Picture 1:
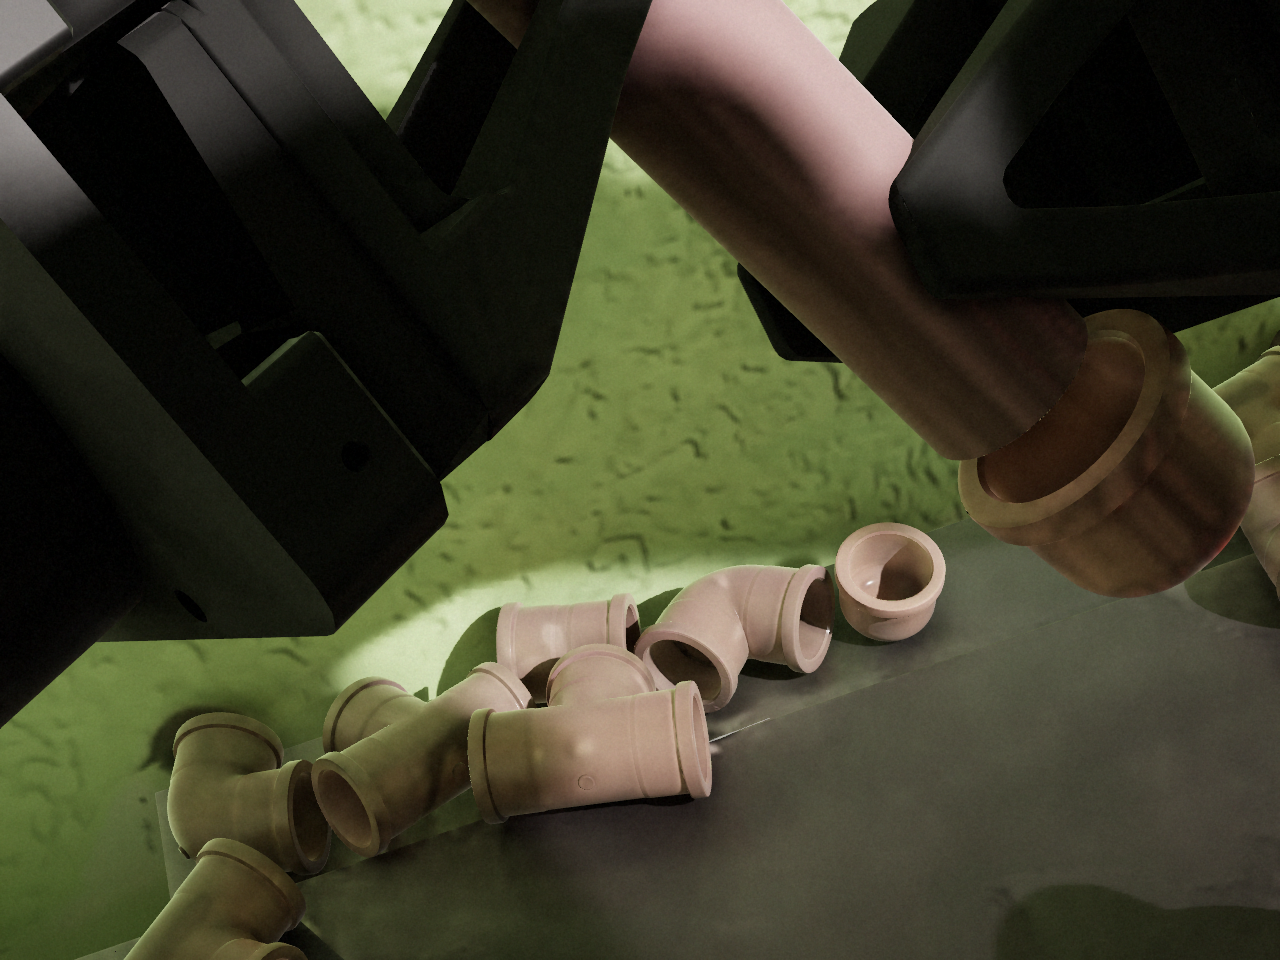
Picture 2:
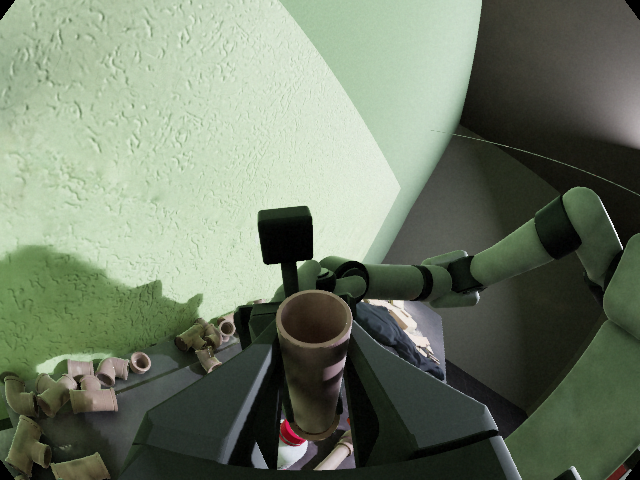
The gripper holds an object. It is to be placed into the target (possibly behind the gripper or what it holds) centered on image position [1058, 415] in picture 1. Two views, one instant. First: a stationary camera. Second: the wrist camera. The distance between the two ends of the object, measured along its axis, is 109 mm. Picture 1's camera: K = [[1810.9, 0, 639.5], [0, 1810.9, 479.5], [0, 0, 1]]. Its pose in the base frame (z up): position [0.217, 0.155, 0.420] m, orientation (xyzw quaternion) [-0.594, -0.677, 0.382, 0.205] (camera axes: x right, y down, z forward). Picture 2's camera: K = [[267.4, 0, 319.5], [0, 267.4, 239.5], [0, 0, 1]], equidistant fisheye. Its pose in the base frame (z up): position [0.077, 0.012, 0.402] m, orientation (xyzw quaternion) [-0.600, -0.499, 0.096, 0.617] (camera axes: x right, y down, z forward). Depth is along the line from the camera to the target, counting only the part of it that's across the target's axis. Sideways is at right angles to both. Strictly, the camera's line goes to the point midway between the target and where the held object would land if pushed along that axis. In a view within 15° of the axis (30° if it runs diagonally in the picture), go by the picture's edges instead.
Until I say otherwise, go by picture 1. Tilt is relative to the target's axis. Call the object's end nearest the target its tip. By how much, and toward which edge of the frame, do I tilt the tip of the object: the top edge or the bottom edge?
4° toward the top edge
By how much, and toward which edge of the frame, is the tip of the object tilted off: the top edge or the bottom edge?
4° toward the bottom edge
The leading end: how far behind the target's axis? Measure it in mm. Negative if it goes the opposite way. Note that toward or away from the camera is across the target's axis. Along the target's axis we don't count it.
-1.5
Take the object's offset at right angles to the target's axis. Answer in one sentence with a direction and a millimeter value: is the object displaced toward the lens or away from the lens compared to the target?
It is displaced 1.5 mm toward the lens.
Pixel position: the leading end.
[1007, 384]
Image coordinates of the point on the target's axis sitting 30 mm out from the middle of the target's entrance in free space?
[909, 284]
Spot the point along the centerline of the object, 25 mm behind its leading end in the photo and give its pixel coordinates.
[886, 262]
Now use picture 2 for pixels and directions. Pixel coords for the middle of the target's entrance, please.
[313, 416]
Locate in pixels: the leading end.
[314, 415]
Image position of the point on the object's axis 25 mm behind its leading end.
[314, 403]
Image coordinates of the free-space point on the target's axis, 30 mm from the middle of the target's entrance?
[313, 405]
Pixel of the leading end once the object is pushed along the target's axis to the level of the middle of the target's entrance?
[314, 418]
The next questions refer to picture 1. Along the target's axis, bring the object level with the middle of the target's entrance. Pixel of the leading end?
[1055, 426]
